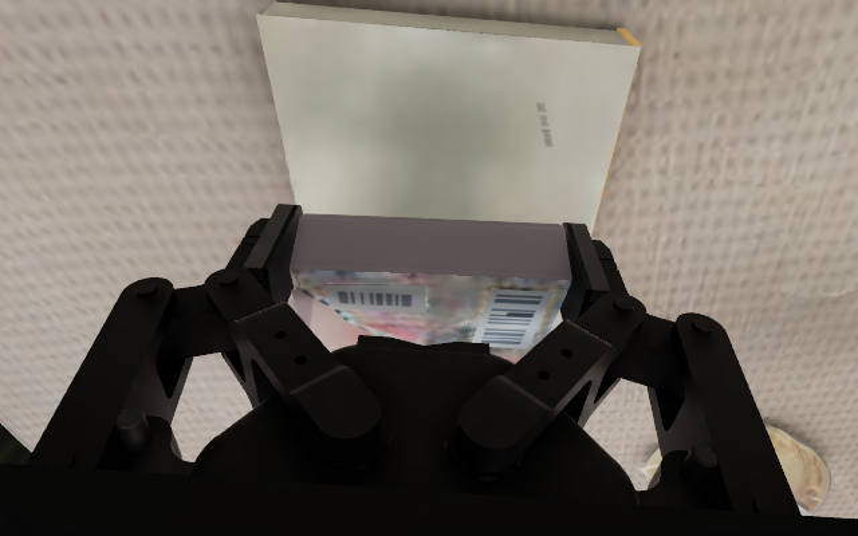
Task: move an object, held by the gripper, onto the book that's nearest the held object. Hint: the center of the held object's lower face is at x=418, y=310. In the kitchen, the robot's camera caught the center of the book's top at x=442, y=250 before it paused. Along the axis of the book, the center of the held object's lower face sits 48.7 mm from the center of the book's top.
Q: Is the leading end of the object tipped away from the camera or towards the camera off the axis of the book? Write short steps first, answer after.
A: If it were straight, the object would be seen about 44° from end-on
It's seen about 60° from end-on
Its back end leans 60 - 44 = 16° away from the camera, so its leading end points towards the camera
Final answer: Towards
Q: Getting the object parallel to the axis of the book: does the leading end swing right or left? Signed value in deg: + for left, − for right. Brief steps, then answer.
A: Leading end at x=418, y=310
10 mm back along its center line: x=418, y=332
If it were straight, that would be at x=418, y=328
The difference has a component of 0.6 px left
At about 2.52 px/mm, that's 0.6 / 2.52 = 0.2 mm
Its back end leans asin(0.2 / 10) = 1° that way, so its leading end points right
Final answer: 1
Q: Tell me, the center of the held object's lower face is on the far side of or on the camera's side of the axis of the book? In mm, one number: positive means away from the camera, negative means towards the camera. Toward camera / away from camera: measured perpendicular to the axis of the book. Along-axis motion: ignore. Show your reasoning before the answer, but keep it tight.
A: Leading end at x=418, y=310, book at x=442, y=250
Gap along the axis ≈ 48.7 mm
Pushed straight on, it lands at x=420, y=240
Its miss has a component of 9.9 px towards the camera
Scale that way ≈ 1.66 px/mm
Offset = 9.9 / 1.66 = 6.0 mm
Final answer: -6.0
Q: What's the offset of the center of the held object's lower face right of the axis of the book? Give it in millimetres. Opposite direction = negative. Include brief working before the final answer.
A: Leading end at x=418, y=310, book at x=442, y=250
Gap along the axis ≈ 48.7 mm
Pushed straight on, it lands at x=420, y=240
Its miss has a component of 21.9 px left
Scale that way ≈ 2.06 px/mm
Offset = 21.9 / 2.06 = 10.6 mm
Final answer: -10.6
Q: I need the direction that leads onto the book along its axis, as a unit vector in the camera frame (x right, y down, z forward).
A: [0.00, -0.63, 0.78]
